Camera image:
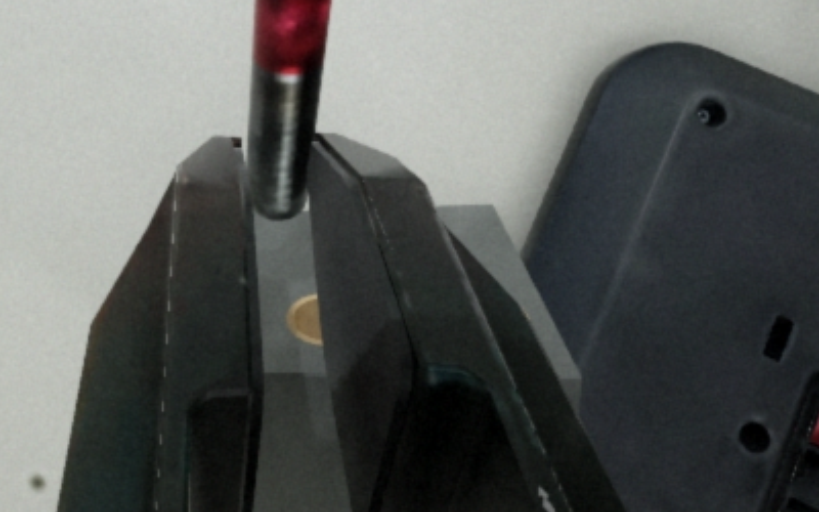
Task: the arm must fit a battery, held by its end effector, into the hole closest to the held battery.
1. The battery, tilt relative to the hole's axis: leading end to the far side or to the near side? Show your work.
If it were straight, the battery would be seen about 60° from end-on
It's seen about 45° from end-on
Its rear end leans 60 - 45 = 15° to the near side, so its leading end points to the far side
Final answer: far side

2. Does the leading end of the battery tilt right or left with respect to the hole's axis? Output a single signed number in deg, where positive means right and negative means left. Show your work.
Leading end at (275, 200)
30 mm back along its center line: (288, 48)
If it were straight, that would be at (259, 26)
The difference has a component of 28.3 px right
At about 6.88 px/mm, that's 28.3 / 6.88 = 4.1 mm
Its rear end leans asin(4.1 / 30) = 8° that way, so its leading end points left
Final answer: -8

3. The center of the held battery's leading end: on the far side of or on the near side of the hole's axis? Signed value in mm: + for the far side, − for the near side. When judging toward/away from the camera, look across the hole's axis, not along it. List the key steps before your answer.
Leading end at (275, 200), hole at (325, 318)
Gap along the axis ≈ 25.0 mm
Pushed straight in, it lands at (286, 323)
Its miss has a component of 3.9 px to the near side
Scale that way ≈ 3.74 px/mm
Offset = 3.9 / 3.74 = 1.0 mm
Final answer: -1.0

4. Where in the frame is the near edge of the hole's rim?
(327, 340)
